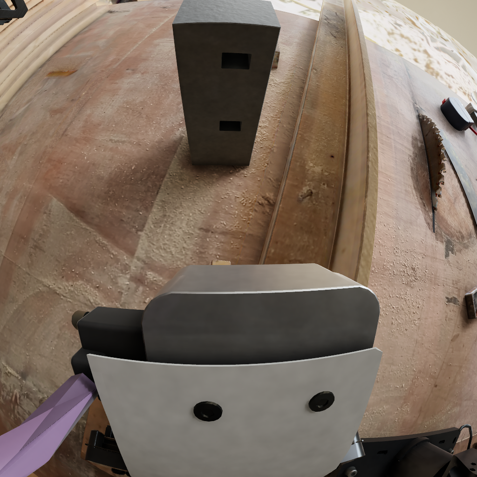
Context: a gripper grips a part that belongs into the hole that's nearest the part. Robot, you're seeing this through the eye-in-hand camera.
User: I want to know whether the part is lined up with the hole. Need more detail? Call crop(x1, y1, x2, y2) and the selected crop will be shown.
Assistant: crop(80, 70, 290, 280)
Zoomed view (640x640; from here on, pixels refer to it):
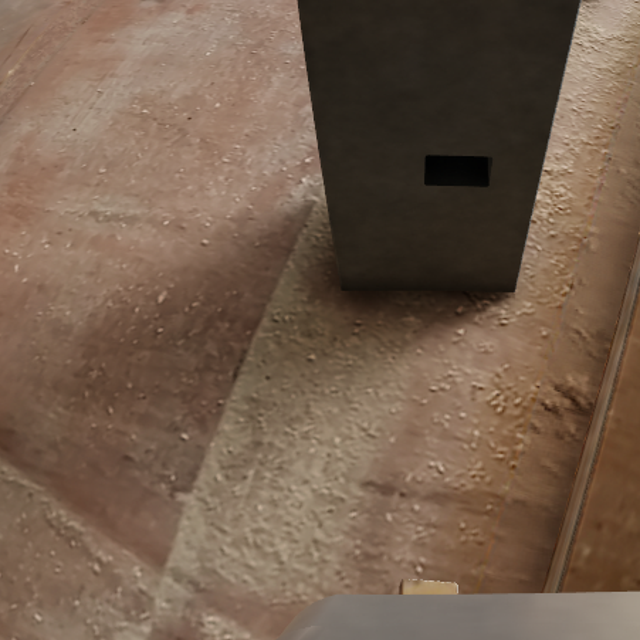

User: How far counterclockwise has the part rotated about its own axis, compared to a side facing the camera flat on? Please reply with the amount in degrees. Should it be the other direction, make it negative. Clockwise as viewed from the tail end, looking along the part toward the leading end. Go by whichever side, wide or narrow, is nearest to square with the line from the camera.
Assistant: -6

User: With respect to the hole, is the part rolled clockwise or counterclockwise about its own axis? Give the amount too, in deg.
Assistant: 6 degrees clockwise

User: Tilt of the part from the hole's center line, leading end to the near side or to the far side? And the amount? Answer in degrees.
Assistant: 1 degree to the far side

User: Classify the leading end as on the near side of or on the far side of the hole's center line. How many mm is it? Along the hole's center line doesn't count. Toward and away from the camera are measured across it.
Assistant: 11.0 mm to the far side

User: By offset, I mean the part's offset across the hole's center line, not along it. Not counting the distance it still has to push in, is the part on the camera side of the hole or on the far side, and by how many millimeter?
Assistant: On the far side, 11.0 mm.
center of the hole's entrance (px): (457, 171)
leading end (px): (427, 582)
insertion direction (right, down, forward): [-0.02, -0.97, 0.26]
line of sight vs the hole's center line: 48 degrees
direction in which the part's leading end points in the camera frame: [-0.02, -0.96, 0.28]

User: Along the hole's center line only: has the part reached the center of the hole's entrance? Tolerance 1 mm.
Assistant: no
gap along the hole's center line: 106.3 mm
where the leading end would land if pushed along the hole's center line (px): (430, 196)
